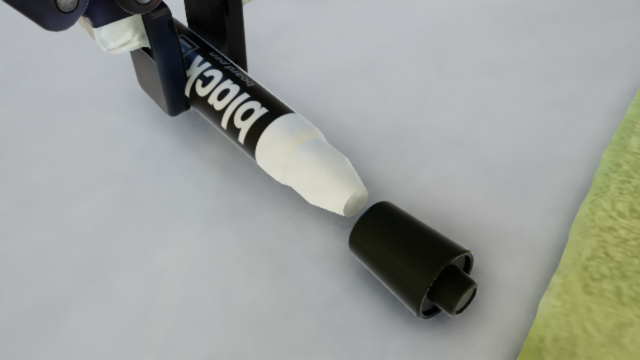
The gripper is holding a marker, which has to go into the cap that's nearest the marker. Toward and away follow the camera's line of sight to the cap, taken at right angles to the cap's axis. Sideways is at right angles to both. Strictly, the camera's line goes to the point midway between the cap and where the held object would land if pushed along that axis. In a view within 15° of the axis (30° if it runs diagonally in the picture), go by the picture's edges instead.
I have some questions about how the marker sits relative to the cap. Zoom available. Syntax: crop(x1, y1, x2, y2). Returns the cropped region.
crop(240, 120, 450, 330)
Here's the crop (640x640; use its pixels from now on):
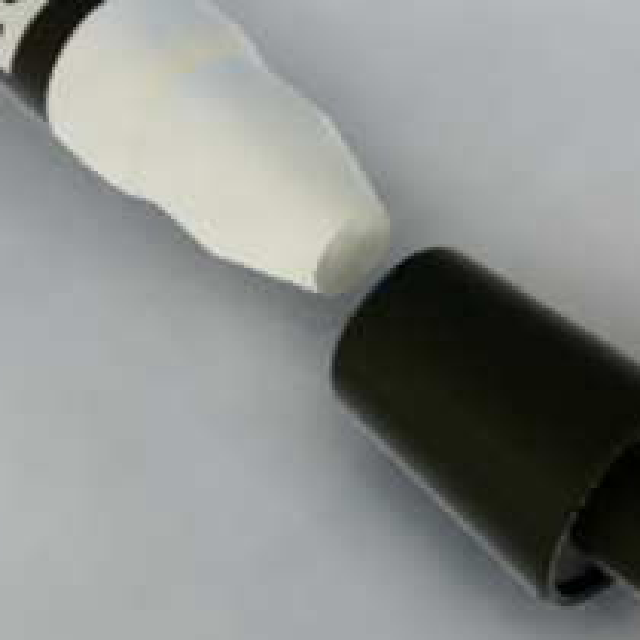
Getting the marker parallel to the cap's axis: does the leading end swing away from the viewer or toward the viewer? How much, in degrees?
toward, 1.3°
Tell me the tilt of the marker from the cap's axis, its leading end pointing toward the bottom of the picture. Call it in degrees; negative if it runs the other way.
2.2
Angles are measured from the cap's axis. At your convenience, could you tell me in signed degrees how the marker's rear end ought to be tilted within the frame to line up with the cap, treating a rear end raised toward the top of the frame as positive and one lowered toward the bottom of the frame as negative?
-2.2°
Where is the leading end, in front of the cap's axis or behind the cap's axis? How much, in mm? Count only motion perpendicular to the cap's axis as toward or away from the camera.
in front, 3.3 mm
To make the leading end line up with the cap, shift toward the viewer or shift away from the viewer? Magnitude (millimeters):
away, 3.3 mm
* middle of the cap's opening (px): (402, 329)
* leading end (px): (353, 253)
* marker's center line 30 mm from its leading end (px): (118, 59)
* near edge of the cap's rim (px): (364, 302)
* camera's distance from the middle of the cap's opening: 14.2 cm
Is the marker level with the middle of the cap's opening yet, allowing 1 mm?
no
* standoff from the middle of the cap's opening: 5.7 mm
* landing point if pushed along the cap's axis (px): (404, 292)
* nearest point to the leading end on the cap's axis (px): (351, 290)
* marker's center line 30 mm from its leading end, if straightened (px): (114, 72)
